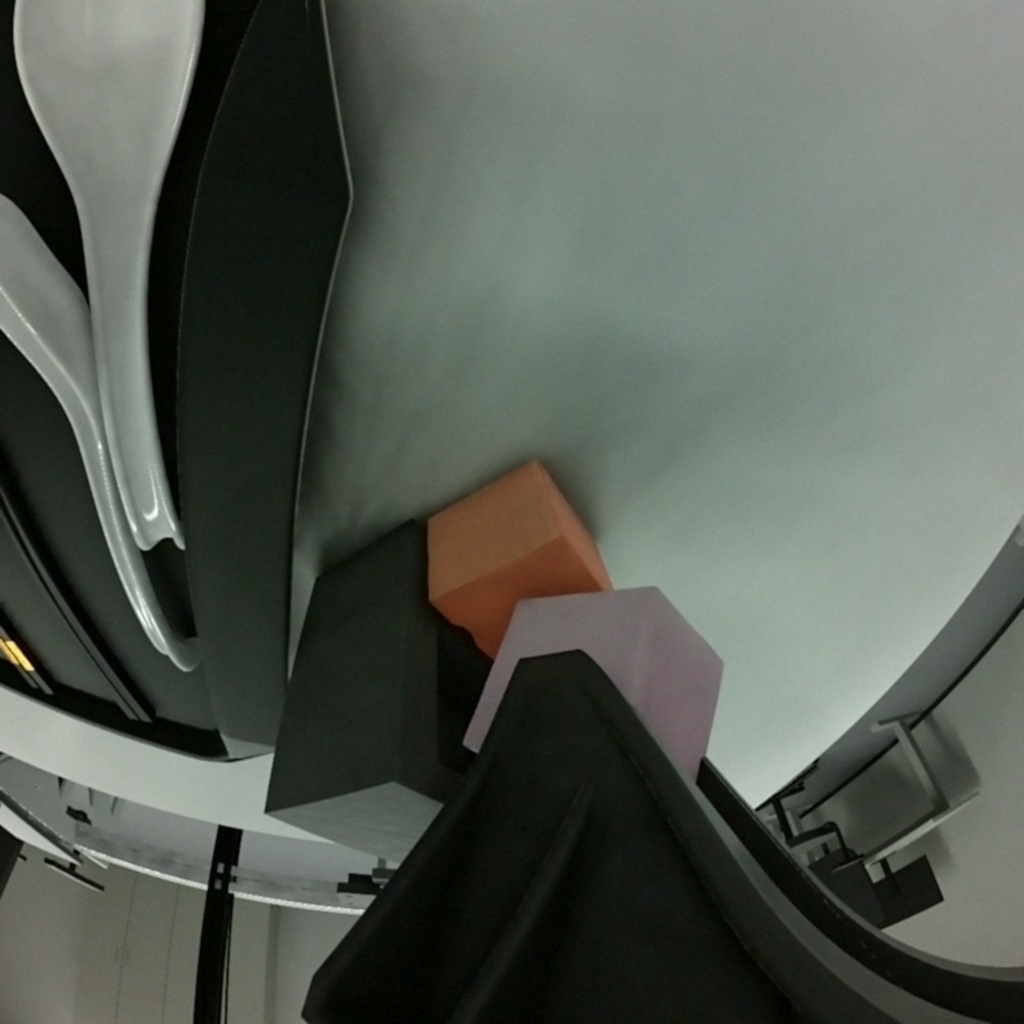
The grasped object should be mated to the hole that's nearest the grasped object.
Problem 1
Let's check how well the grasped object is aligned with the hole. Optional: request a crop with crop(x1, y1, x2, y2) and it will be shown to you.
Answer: crop(350, 570, 720, 940)
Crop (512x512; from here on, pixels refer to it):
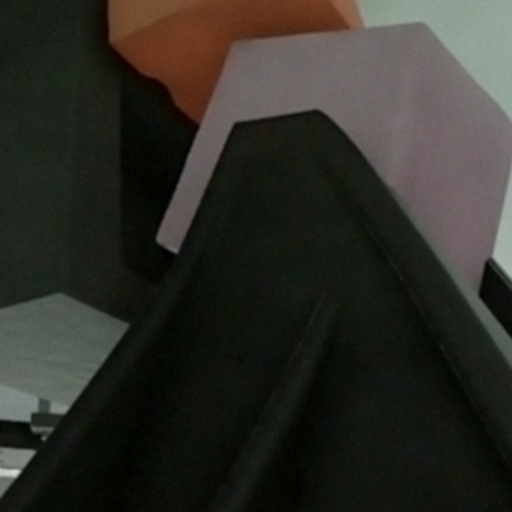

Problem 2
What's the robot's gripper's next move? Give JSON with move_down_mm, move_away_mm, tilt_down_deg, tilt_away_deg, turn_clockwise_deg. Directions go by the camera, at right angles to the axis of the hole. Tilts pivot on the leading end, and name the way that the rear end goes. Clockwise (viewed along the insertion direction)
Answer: {"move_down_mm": -0.5, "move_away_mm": 0.0, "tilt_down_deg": -21, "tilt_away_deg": 26, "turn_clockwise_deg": 1}

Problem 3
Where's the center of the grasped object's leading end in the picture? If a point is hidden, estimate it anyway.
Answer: (265, 181)

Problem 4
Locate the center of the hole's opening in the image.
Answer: (188, 209)

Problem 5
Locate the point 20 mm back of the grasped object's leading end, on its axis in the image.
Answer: (367, 190)

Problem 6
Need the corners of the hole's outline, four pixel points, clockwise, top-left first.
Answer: (120, 74), (233, 169), (255, 332), (120, 266)

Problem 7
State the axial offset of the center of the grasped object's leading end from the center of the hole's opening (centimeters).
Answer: 1.47 cm

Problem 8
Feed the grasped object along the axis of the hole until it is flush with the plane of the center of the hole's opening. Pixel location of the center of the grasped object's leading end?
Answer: (189, 211)

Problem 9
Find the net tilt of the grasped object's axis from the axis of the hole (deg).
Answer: 33 degrees
